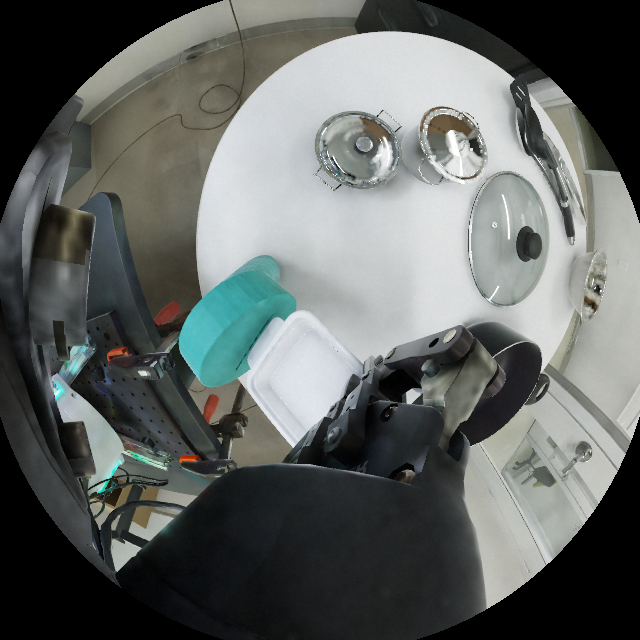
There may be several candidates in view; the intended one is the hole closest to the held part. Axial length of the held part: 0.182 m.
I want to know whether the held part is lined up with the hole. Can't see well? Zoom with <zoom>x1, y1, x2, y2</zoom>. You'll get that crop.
<zoom>190, 240, 390, 440</zoom>
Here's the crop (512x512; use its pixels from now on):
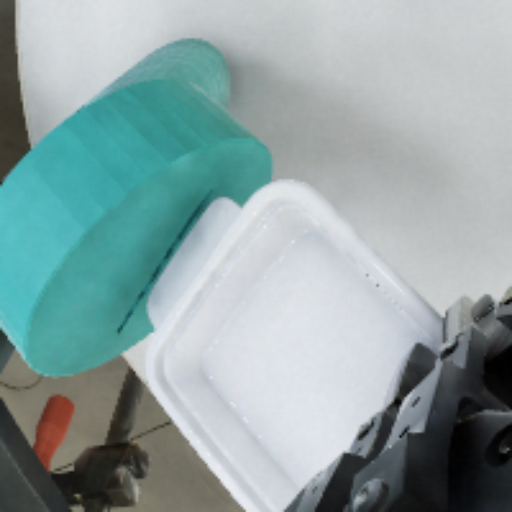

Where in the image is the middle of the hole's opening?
[158, 268]

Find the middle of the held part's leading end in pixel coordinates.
[178, 249]

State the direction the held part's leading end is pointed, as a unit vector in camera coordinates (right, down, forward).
[-0.66, -0.66, 0.35]

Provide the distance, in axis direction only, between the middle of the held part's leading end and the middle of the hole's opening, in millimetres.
6.0 mm

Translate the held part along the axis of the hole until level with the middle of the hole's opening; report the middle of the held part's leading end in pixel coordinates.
[167, 237]

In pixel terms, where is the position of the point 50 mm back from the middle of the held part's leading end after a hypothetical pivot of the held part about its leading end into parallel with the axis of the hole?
[279, 351]

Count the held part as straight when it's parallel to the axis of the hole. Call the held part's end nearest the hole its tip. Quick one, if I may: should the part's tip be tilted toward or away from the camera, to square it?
Toward

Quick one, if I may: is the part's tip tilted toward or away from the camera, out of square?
Away

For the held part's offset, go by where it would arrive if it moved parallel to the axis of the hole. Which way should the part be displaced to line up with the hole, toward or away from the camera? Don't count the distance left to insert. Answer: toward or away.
away

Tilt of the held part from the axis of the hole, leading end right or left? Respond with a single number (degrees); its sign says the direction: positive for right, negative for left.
5

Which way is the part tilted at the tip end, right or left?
Right

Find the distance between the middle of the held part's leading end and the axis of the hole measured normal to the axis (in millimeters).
19.0 mm
